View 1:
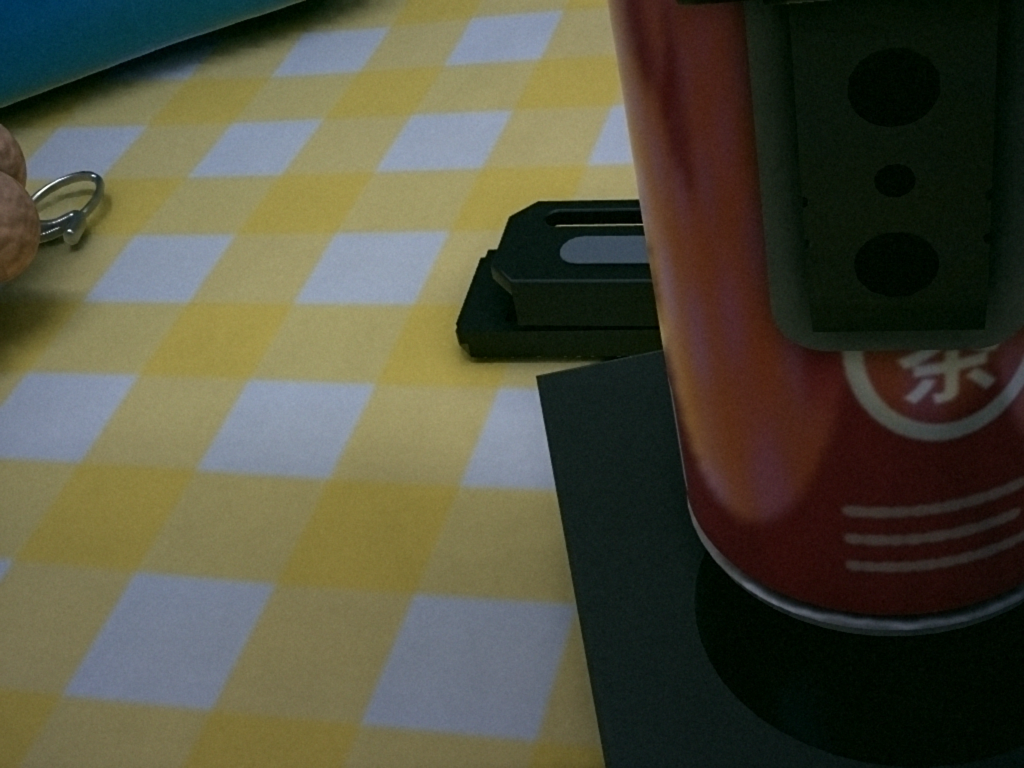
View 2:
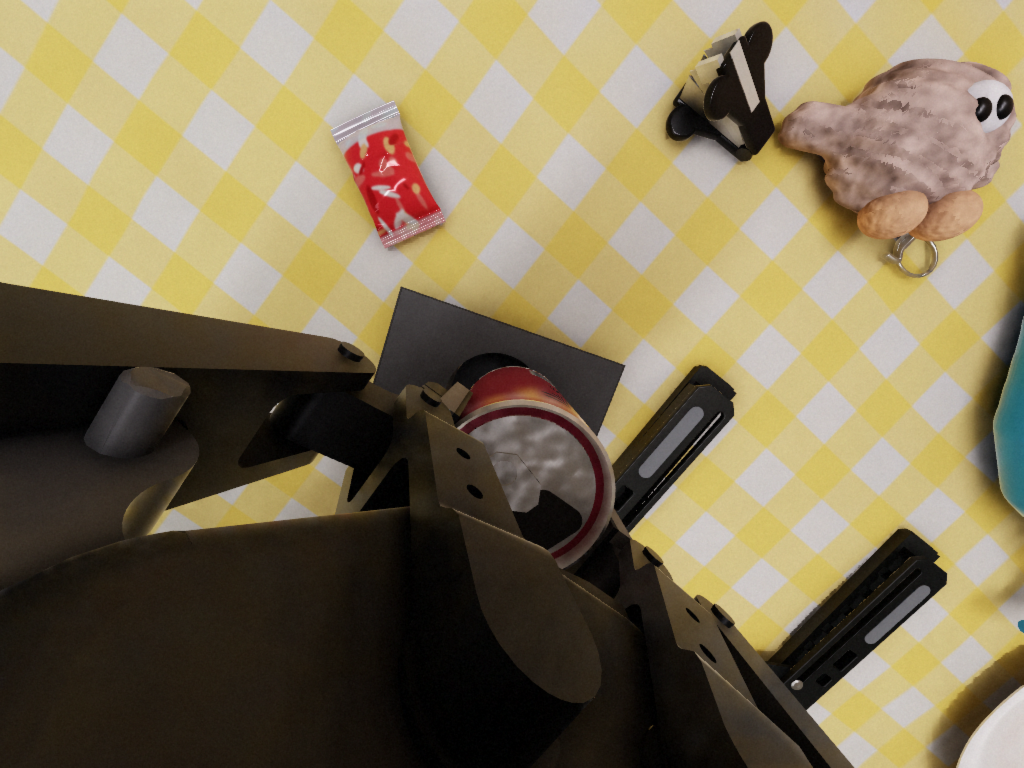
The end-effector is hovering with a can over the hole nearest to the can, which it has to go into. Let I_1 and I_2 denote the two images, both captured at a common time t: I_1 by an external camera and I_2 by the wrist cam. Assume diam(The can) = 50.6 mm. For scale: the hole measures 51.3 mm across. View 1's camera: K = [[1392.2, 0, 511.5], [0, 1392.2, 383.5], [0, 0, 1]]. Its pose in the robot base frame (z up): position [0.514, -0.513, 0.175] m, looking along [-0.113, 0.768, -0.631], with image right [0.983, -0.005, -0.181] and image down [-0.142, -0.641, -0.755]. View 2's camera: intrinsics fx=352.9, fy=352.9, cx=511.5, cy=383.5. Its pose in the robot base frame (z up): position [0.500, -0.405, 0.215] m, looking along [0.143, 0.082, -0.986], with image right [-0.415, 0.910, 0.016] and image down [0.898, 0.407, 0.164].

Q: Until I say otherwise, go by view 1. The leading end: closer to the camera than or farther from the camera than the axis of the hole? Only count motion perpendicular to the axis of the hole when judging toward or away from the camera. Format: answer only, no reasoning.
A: farther
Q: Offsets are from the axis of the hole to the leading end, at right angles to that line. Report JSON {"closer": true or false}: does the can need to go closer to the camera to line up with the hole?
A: {"closer": true}
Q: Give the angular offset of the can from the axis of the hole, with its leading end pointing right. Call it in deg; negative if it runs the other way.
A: 0.6
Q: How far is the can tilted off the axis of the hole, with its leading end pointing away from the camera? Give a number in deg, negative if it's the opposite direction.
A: 0.4
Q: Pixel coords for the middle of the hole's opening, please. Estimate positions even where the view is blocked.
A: (898, 592)
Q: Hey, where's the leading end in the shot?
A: (884, 485)
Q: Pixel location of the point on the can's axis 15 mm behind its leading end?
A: (881, 399)
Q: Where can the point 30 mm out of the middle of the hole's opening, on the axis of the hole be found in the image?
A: (896, 416)
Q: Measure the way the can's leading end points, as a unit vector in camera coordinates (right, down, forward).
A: [0.19, 0.75, 0.63]
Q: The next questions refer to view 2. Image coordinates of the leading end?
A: (513, 416)
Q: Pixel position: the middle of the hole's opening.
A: (493, 402)
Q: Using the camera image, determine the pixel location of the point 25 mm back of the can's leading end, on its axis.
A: (514, 430)
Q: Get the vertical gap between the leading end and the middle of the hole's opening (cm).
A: 0.78
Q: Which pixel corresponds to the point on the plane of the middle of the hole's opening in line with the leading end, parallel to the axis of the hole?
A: (512, 412)
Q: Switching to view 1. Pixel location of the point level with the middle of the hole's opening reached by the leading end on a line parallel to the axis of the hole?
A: (885, 527)
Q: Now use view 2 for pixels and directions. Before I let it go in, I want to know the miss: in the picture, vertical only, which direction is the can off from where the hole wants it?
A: Down
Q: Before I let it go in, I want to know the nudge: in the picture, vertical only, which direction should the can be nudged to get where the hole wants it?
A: Up
